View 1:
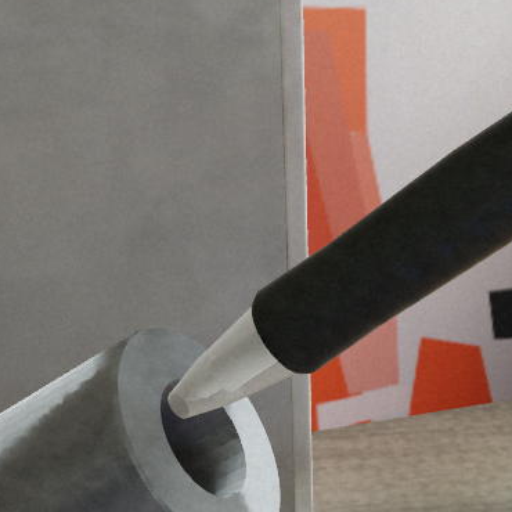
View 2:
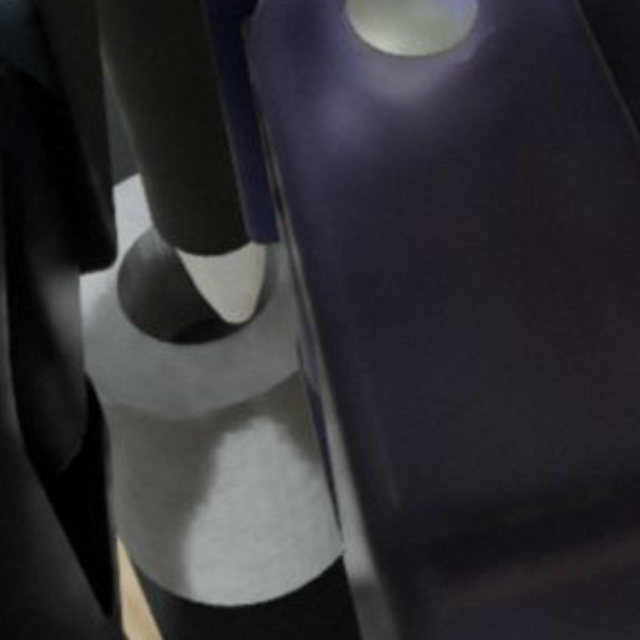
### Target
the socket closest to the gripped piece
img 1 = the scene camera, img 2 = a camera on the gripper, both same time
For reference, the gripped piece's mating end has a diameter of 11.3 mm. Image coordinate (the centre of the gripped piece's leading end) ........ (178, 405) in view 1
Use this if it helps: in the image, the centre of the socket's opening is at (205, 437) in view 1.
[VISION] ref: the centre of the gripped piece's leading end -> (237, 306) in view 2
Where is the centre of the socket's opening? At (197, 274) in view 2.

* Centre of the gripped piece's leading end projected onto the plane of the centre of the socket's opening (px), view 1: (166, 412)
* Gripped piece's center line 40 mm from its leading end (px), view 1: (441, 225)
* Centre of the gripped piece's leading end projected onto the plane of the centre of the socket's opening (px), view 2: (239, 318)
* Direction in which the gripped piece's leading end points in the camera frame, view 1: [-0.77, 0.45, 0.45]
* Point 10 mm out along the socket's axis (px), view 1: (266, 405)
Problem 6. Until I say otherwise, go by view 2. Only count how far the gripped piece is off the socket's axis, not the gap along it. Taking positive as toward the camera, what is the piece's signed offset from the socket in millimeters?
+6.4 mm
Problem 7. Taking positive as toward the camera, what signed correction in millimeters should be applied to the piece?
-6.4 mm
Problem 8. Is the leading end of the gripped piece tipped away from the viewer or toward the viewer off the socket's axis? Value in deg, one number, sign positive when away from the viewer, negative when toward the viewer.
5
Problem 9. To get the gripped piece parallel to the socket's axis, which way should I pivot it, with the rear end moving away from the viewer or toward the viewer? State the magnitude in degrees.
Away, 5°
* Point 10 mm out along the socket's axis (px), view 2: (183, 211)
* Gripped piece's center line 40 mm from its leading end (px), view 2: (177, 38)
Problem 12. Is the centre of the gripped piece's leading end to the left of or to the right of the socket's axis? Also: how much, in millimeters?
Right, 3.2 mm
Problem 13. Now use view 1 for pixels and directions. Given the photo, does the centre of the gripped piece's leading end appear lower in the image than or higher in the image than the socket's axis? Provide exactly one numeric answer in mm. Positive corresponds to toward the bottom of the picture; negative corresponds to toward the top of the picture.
-5.1
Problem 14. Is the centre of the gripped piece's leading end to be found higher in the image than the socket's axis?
Yes
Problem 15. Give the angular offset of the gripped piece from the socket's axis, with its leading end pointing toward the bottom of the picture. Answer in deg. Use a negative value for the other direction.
5
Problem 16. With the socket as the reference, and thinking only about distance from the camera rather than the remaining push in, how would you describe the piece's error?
Closer to the camera than the target
